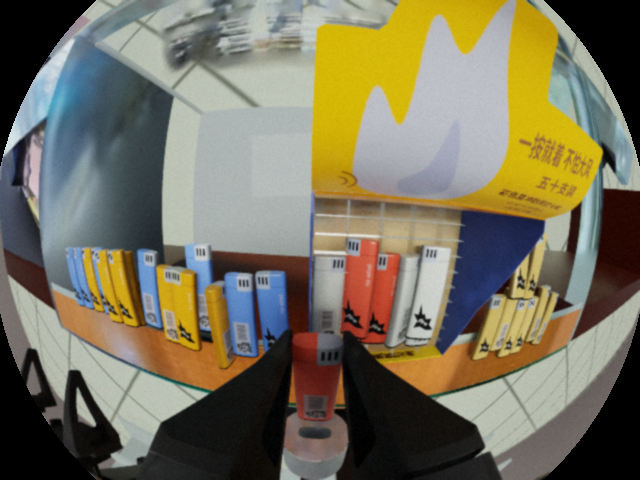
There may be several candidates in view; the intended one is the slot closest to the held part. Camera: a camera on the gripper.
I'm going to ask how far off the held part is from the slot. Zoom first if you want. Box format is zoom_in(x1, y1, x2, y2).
zoom_in(240, 270, 440, 470)
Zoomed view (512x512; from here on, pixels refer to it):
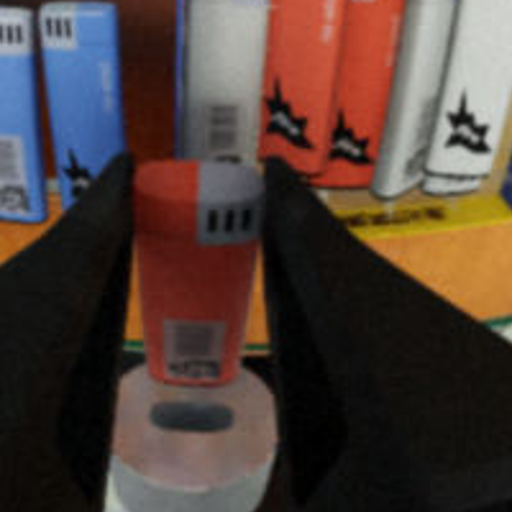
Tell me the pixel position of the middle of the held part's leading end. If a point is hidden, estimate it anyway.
(193, 369)
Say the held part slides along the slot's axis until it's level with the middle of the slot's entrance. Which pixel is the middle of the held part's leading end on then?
(191, 419)
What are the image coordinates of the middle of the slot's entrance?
(191, 416)
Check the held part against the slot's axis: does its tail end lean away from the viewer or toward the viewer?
Toward
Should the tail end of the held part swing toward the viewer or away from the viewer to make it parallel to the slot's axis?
Away
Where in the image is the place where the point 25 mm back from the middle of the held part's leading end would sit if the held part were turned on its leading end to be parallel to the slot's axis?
(195, 314)
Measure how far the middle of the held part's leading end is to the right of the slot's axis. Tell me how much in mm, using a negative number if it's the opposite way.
-0.1
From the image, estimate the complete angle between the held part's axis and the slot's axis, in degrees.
11 deg
